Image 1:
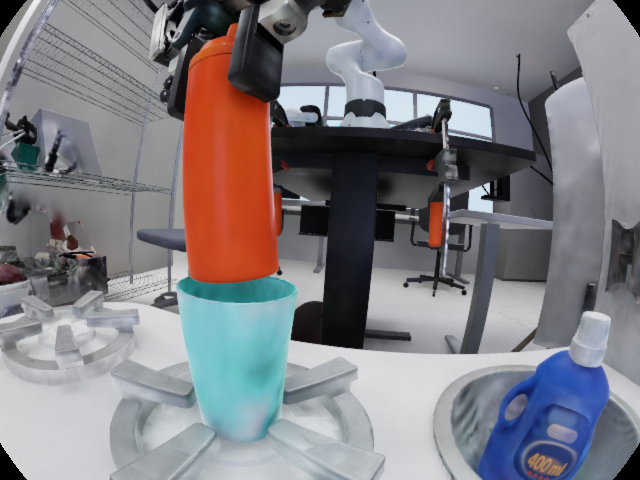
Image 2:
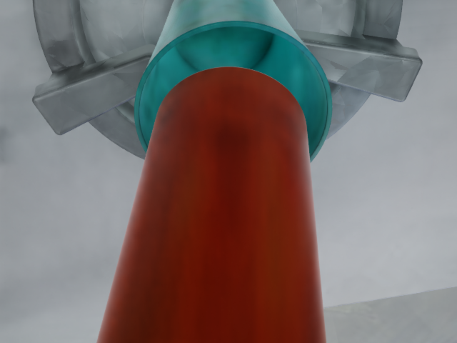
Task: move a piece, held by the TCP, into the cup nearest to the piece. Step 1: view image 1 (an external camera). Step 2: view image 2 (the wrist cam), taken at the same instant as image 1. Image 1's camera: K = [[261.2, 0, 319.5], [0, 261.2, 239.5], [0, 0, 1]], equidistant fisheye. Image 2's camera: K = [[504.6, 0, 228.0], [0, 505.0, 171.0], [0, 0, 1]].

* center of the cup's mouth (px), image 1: [236, 285]
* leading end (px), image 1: [234, 273]
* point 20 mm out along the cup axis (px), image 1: [238, 234]
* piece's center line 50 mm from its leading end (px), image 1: [228, 146]
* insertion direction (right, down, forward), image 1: [-0.07, 1.00, 0.06]
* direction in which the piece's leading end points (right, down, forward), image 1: [0.04, 0.99, 0.10]
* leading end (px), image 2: [230, 131]
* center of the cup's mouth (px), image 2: [233, 119]
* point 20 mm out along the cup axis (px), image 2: [238, 165]
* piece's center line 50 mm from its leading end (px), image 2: [215, 308]
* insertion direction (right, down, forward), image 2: [-0.04, -0.57, 0.82]
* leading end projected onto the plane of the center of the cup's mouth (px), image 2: [229, 121]
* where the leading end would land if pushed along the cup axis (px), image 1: [234, 284]
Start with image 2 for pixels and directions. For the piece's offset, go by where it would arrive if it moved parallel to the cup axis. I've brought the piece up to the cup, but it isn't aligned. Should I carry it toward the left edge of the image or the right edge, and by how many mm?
The right edge, 1 mm
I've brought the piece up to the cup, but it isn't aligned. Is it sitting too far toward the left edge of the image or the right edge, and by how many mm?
The left edge, 1 mm
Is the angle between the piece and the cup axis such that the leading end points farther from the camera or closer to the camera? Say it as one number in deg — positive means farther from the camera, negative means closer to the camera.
-4
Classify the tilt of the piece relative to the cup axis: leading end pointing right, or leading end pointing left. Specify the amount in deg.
right, 6°
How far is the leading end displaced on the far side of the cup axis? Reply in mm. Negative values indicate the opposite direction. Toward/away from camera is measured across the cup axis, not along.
1
